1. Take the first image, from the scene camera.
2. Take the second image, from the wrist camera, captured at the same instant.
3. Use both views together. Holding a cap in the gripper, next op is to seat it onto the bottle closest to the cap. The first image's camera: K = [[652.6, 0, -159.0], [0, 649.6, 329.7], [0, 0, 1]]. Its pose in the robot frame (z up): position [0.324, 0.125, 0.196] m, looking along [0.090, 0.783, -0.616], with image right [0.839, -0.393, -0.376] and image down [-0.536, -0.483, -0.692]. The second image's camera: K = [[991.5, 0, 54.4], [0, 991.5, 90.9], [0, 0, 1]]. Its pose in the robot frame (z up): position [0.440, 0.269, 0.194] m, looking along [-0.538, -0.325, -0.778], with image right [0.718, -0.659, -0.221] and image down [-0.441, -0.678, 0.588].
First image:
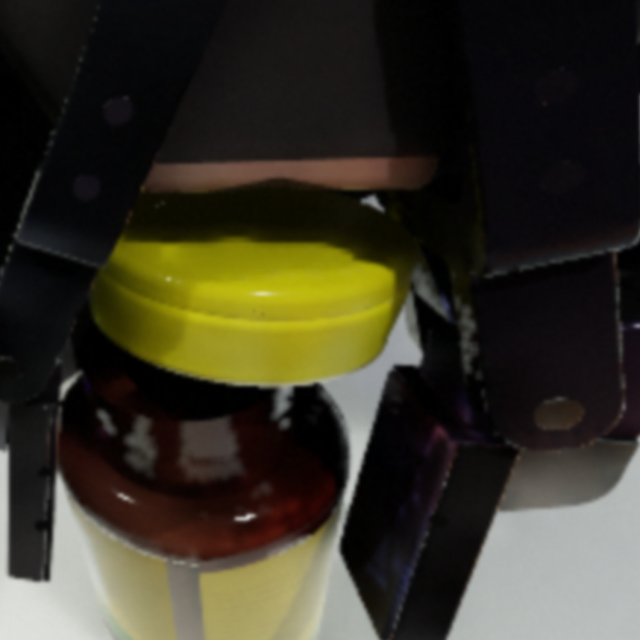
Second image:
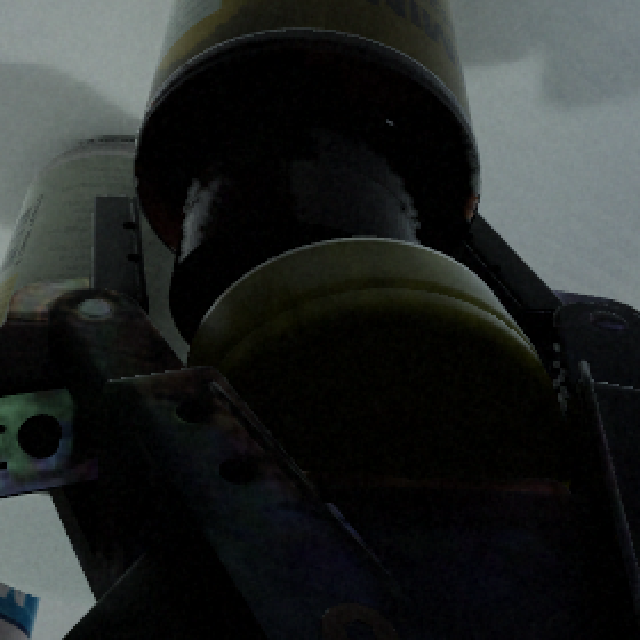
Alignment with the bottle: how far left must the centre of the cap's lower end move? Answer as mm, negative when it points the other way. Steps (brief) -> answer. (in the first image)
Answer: Leading end at (226, 309), bottle at (179, 344)
Gap along the axis ≈ 8.1 mm
Pushed straight on, it lands at (226, 344)
Its miss has a component of 47.4 px right
Scale that way ≈ 6.9 px/mm
Offset = 47.4 / 6.9 = 6.9 mm
So: 6.9
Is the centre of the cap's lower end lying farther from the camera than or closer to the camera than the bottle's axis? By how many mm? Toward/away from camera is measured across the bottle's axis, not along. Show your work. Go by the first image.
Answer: The first image: leading end at (226, 309), bottle at (179, 344)
The second image: leading end at (348, 376), bottle at (293, 313)
Let g be the gap along the axis, d the offset away from the first image's camera, and s the offset to the right in the first image
s ≈ 6.9 mm
In the first image it looks 5.0 mm out along the axis: 0.68 g + 0.73 d - 0.03 s = 5.0
In the second image it looks 6.9 mm out along the axis: 0.75 g - 0.66 d + 0.1 s = 6.9
Solving: g = 8.0 mm, d = -0.3 mm
So: 0.3 mm closer
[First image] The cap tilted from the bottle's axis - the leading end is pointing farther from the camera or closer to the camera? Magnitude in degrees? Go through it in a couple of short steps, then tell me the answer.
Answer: Leading end at (226, 309)
10 mm back along its center line: (237, 251)
If it were straight, that would be at (225, 261)
The difference has a component of 10.9 px farther from the camera
At about 4.43 px/mm, that's 10.9 / 4.43 = 2.5 mm
Its tail end leans asin(2.5 / 10) = 14° that way, so its leading end points closer to the camera
So: 14° closer
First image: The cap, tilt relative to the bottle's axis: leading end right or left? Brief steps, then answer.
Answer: Leading end at (226, 309)
10 mm back along its center line: (237, 251)
If it were straight, that would be at (225, 261)
The difference has a component of 13.5 px right
At about 7.96 px/mm, that's 13.5 / 7.96 = 1.7 mm
Its tail end leans asin(1.7 / 10) = 10° that way, so its leading end points left
So: Left
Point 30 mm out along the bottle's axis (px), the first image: (167, 200)
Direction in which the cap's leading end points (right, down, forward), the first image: [0.14, 0.84, 0.52]
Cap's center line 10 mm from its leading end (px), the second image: (368, 435)
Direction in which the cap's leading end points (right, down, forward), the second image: [0.04, -0.39, 0.92]
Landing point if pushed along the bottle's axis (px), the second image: (347, 325)
